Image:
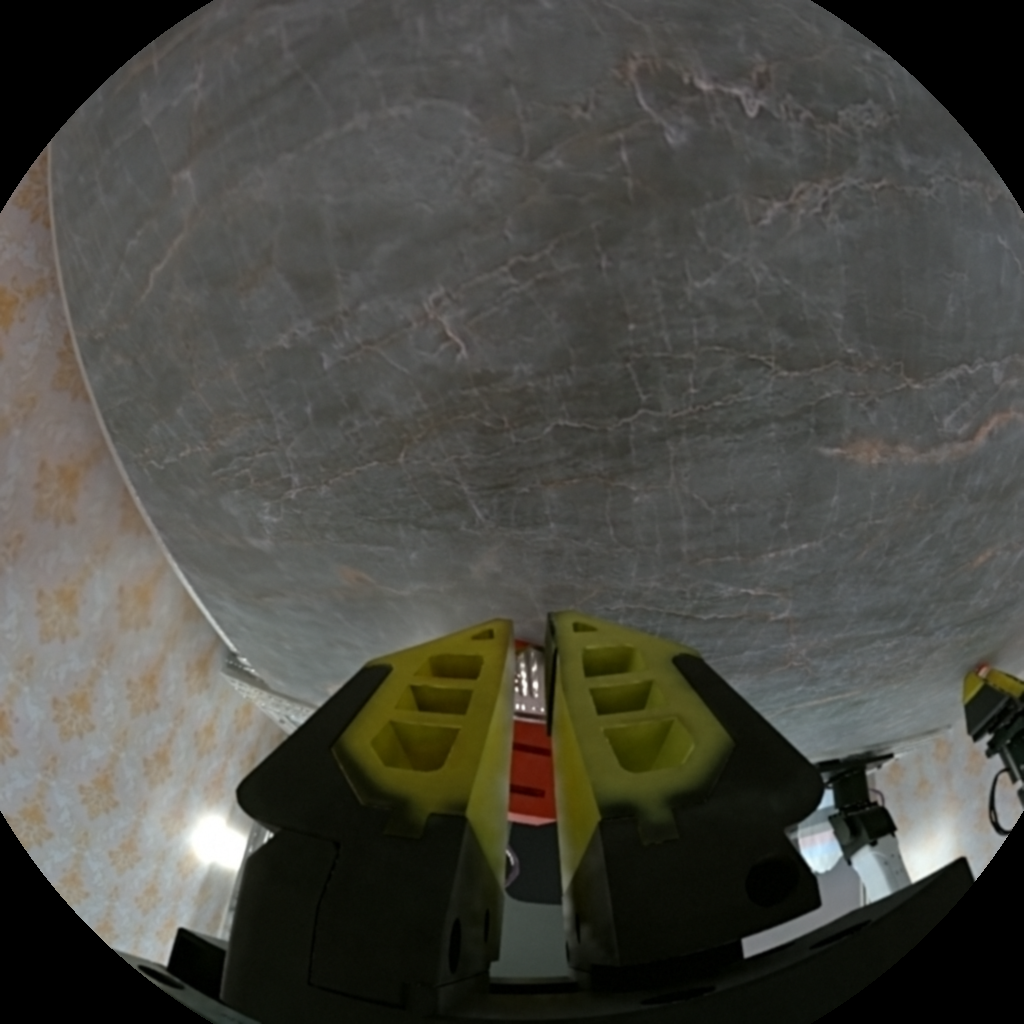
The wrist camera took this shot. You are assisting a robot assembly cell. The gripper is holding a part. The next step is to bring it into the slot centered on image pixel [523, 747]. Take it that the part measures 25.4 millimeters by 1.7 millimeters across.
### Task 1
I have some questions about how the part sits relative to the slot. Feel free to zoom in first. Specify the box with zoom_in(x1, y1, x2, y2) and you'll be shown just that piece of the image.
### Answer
zoom_in(360, 520, 670, 830)
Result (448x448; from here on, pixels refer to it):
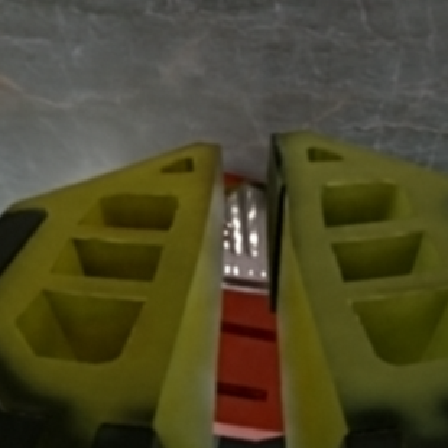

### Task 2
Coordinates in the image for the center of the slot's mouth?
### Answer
[235, 329]

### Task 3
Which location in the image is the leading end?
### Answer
[251, 288]

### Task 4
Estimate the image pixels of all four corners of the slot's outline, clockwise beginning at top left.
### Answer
[195, 314], [277, 331], [275, 342], [192, 325]

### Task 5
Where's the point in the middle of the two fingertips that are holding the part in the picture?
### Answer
[246, 159]

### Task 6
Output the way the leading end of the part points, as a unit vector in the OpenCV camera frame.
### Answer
[0.06, 0.76, 0.65]

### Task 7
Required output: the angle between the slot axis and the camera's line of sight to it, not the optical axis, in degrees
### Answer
19

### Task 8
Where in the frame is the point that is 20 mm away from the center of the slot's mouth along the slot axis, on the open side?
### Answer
[251, 313]

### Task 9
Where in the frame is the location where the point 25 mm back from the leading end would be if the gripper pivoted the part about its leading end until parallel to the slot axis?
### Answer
[283, 251]

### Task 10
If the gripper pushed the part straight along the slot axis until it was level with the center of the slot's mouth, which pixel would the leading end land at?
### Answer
[205, 340]

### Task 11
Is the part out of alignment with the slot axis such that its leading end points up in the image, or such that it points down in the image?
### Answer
Down

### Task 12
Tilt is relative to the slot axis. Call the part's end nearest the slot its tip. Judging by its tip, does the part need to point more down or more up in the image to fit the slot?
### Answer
up

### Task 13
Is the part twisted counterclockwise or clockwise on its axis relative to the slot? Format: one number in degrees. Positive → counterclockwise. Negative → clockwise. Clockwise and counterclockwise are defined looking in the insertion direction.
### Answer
-1

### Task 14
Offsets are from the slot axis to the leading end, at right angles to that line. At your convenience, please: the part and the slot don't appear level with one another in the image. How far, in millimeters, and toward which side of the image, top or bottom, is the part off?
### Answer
Toward the bottom, 4.3 mm

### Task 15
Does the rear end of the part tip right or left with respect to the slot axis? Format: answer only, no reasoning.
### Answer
Left

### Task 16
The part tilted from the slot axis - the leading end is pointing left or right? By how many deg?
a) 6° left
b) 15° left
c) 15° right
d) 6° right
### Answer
c

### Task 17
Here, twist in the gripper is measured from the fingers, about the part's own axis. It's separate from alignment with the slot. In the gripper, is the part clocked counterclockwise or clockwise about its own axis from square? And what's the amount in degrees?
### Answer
10° clockwise
